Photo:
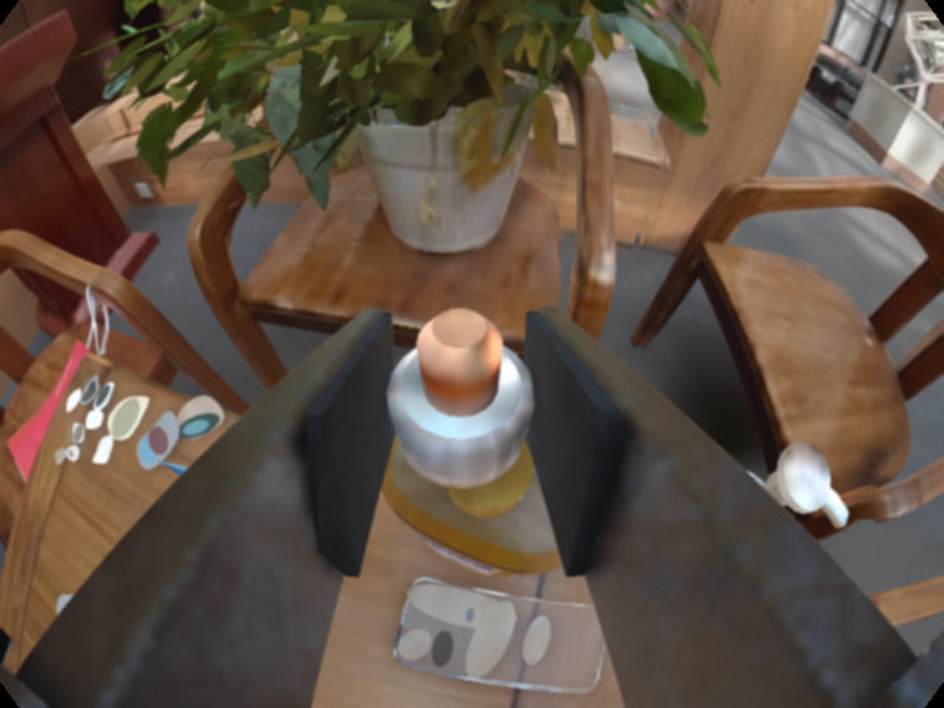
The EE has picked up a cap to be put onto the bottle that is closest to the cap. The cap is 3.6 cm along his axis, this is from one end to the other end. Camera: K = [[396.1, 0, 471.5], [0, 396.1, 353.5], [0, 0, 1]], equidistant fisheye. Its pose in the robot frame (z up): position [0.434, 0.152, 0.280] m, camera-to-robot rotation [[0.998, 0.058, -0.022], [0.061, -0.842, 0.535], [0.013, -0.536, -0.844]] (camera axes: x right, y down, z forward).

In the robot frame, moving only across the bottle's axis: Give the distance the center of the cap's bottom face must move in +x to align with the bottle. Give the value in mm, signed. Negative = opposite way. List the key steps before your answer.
Move right ≈ 7.5 mm, along [1.00, -0.01, 0.00]
Move away from the camera ≈ -4.3 mm, along [0.01, 1.00, 0.00]
x: 7.5 × 1.0 + -4.3 × 0.01 = 7.5 mm
So: 7.5
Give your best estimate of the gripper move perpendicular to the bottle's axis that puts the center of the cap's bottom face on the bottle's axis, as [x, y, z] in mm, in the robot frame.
[7.5, -4.4, 0.0]
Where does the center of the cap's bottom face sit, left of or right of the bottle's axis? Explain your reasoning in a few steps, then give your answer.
Bottom at (461, 428), bottle at (488, 464)
Gap along the axis ≈ 14.5 mm
Pushed straight on, it lands at (462, 447)
Its miss has a component of 27.4 px left
Scale that way ≈ 3.64 px/mm
Offset = 27.4 / 3.64 = 7.5 mm
So: left
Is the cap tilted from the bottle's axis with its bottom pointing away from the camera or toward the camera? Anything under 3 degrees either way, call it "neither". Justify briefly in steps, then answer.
If it were straight, the cap would be seen about 22° from end-on
It's seen about 28° from end-on
Its rear end leans 28 - 22 = 6° away from the camera, so its bottom points toward the camera
So: toward
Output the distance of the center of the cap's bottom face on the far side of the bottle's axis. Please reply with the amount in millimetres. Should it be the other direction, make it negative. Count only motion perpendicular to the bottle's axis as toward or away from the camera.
4.3
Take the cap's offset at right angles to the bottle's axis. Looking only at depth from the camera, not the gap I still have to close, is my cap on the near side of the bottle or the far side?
It's on the far side.
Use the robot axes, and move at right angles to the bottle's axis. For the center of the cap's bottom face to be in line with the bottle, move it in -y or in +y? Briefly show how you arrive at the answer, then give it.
Move right ≈ 7.5 mm, along [1.00, -0.01, 0.00]
Move away from the camera ≈ -4.3 mm, along [0.01, 1.00, 0.00]
y: 7.5 × -0.01 + -4.3 × 1.0 = -4.4 mm
So: -y
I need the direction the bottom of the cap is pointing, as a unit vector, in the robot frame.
[0.01, -0.12, -0.99]
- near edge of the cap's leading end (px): (456, 488)
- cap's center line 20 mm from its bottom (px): (460, 381)
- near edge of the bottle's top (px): (486, 509)
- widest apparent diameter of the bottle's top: 92 px
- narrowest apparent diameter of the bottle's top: 86 px
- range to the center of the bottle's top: 10.9 cm
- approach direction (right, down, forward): [-0.01, 0.54, 0.84]
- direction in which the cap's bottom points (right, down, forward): [-0.01, 0.63, 0.78]
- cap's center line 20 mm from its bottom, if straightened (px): (460, 391)
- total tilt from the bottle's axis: 7 degrees
